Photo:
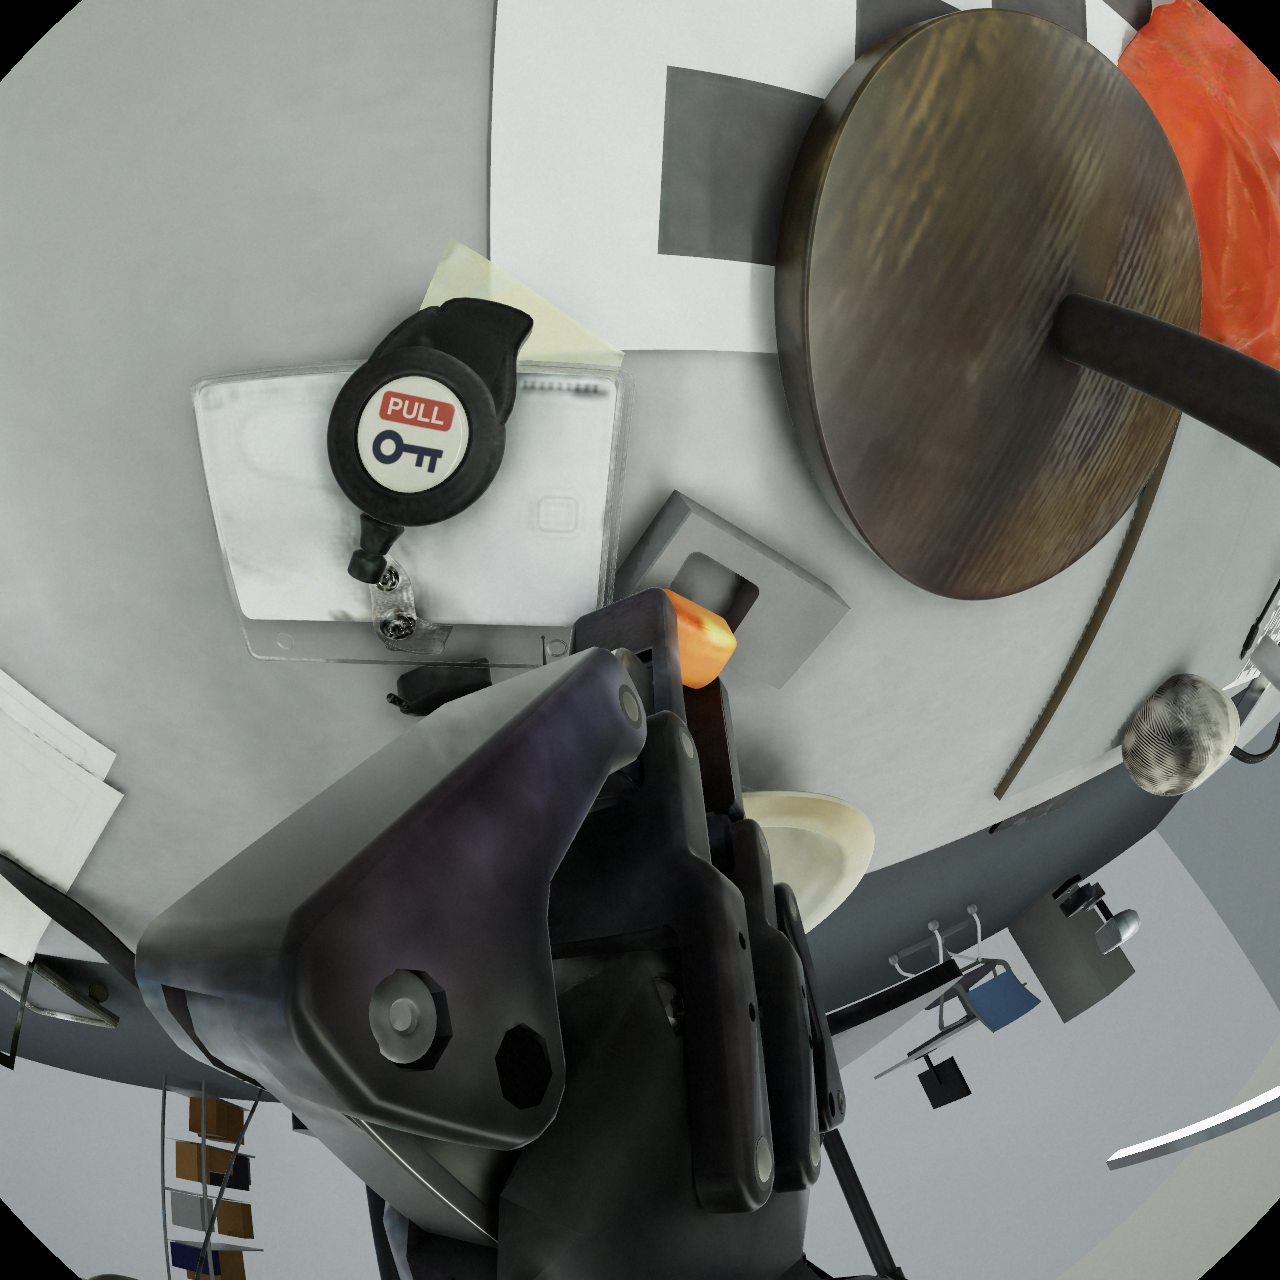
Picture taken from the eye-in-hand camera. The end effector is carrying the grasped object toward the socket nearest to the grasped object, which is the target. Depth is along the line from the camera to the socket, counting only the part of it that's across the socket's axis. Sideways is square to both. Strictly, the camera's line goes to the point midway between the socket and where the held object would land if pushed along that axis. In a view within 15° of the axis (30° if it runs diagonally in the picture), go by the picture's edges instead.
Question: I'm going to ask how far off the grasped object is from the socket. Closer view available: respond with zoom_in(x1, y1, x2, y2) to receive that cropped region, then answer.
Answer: zoom_in(490, 470, 790, 770)
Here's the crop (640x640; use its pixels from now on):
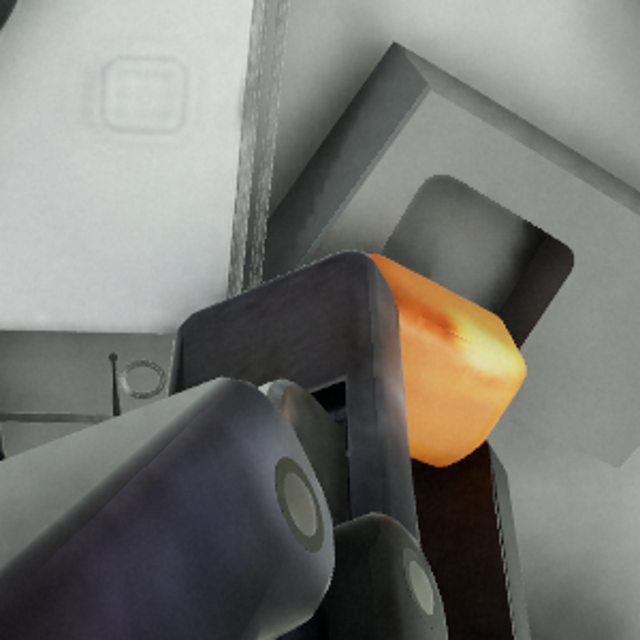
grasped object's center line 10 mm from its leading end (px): x=427, y=386
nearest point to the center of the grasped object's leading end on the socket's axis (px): x=472, y=280
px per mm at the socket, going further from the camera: 7.0
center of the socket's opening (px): x=470, y=277
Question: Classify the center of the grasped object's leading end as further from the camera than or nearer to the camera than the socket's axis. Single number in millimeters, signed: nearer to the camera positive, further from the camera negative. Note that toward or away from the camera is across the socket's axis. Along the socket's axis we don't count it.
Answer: -1.1
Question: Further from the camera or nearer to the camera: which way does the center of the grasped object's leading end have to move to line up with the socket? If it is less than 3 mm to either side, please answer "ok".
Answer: ok
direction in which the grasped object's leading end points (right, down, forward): [-0.25, -0.59, 0.77]
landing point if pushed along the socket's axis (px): x=396, y=328
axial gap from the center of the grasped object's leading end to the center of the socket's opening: 0.7 mm
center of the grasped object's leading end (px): x=398, y=332
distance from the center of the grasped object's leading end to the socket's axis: 9.9 mm
